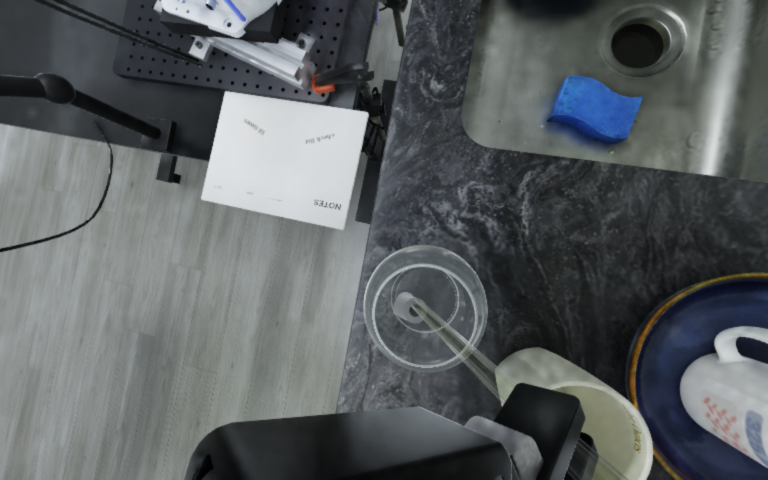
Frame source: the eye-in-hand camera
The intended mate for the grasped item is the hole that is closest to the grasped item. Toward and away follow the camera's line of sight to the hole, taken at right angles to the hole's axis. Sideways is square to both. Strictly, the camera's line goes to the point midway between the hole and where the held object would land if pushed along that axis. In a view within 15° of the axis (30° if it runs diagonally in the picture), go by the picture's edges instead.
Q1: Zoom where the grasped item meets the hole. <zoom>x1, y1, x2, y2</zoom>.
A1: <zoom>370, 240, 470, 340</zoom>
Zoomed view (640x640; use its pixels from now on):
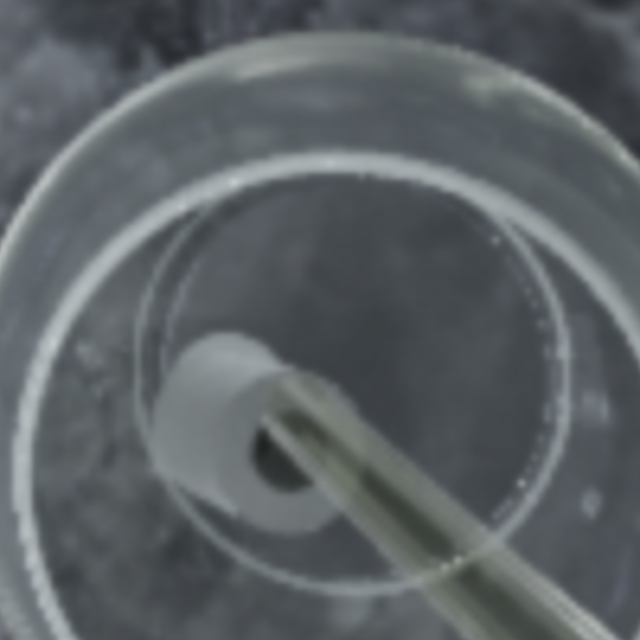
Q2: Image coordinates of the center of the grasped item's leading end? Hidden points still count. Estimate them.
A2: (295, 409)
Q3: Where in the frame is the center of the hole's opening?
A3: (290, 451)
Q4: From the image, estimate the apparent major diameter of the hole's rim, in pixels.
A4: 81 px
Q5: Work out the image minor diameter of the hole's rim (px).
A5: 75 px
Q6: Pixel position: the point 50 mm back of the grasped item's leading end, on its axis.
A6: (407, 516)
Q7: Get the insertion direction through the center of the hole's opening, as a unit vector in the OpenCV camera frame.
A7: [-0.20, 0.13, 0.97]
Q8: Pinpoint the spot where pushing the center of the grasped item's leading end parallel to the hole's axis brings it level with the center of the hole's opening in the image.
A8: (276, 403)
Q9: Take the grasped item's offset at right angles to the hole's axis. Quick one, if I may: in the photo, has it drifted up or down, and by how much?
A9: Up, 6 mm
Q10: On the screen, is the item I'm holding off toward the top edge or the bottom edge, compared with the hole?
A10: top
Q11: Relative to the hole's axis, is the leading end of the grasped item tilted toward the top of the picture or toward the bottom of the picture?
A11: up
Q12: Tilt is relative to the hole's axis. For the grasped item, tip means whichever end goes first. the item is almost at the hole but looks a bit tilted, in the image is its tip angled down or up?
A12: its tip is angled up.
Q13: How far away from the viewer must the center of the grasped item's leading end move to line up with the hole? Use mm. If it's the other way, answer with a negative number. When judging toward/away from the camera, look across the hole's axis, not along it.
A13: 4
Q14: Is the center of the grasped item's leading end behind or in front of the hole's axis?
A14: in front
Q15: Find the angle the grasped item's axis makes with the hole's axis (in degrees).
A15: 10°
